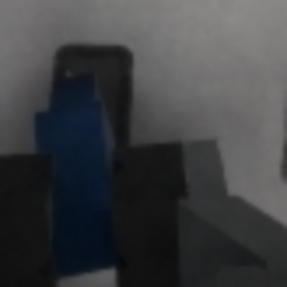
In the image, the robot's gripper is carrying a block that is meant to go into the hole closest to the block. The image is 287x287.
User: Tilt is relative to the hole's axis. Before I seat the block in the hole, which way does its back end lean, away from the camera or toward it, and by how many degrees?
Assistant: Away from the camera, by 5 degrees.
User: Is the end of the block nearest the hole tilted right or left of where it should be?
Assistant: left
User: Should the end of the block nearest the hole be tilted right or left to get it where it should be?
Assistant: right
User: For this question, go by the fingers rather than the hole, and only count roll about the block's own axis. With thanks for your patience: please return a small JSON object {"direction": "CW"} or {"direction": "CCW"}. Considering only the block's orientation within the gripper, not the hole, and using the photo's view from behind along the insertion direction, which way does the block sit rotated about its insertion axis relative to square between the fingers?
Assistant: {"direction": "CCW"}
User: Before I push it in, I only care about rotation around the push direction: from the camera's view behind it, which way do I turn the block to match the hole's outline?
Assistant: Clockwise
